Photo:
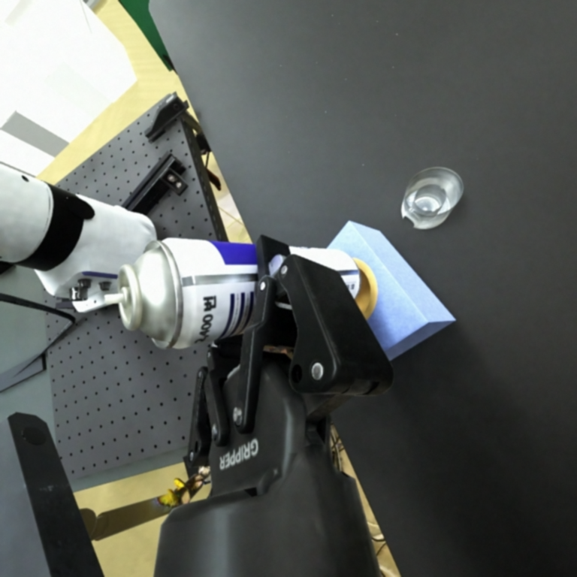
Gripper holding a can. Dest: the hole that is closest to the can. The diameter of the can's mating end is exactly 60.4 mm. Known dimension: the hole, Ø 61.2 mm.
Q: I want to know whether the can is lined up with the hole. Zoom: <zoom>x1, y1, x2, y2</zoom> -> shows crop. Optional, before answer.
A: <zoom>90, 20, 450, 380</zoom>
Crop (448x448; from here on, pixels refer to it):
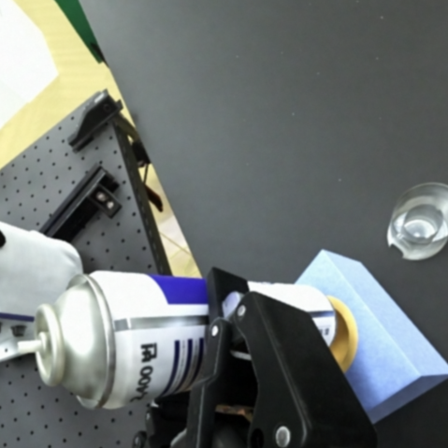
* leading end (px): [304, 323]

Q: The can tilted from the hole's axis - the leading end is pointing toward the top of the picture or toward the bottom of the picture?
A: up
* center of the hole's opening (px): [318, 339]

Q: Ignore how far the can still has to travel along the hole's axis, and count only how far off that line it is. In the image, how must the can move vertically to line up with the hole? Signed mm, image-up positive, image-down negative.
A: -12 mm

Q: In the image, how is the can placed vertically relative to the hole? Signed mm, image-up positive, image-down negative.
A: +12 mm
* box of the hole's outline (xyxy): [292, 304, 348, 374]
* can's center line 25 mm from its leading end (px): [286, 324]

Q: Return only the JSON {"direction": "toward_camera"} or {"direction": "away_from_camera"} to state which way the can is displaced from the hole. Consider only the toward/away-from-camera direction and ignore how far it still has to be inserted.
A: {"direction": "toward_camera"}

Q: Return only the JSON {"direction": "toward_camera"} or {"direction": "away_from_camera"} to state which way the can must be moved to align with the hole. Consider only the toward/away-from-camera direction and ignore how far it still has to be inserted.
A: {"direction": "away_from_camera"}
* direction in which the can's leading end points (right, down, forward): [0.70, -0.07, 0.71]
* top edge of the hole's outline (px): [321, 303]

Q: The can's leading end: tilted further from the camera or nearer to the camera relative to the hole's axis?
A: further

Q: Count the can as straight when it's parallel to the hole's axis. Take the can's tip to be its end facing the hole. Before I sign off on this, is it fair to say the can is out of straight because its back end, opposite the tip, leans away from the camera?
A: No
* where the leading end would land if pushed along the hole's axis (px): [322, 325]
